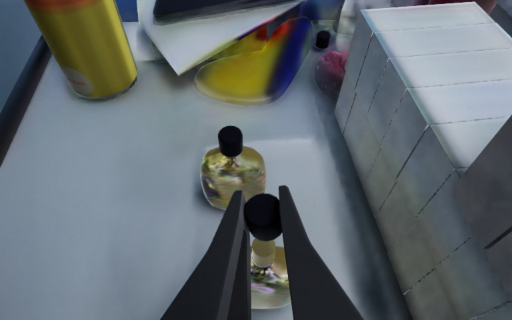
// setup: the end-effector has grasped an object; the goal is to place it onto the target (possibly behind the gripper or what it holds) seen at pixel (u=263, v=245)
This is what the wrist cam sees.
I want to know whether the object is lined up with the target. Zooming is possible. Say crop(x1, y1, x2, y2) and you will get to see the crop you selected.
crop(220, 200, 340, 320)
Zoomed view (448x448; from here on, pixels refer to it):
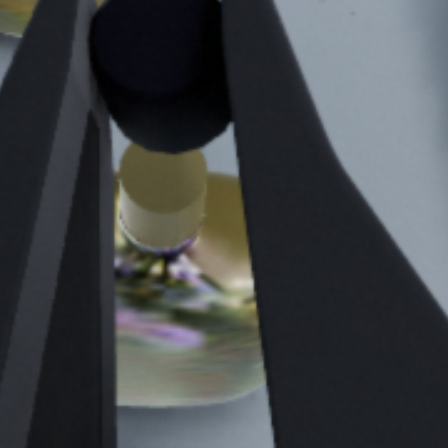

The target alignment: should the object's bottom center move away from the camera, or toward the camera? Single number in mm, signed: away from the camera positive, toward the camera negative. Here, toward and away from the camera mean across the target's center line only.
4

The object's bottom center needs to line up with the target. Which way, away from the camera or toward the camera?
away

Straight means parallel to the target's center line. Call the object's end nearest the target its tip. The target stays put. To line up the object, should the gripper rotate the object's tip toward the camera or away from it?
Rotate the tip 3.2° toward the camera.

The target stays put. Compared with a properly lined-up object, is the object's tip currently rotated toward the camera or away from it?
The tip is rotated 3.2° away from the camera.
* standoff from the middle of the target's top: 29 mm
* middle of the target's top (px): (163, 170)
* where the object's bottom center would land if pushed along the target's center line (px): (169, 197)
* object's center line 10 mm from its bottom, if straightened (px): (176, 45)
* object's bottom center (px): (174, 90)
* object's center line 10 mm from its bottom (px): (162, 50)
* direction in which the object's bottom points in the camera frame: [0.15, 0.57, 0.81]

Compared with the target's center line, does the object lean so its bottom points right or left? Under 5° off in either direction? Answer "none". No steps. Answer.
right

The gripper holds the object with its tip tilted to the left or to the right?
The tip is tilted to the right.
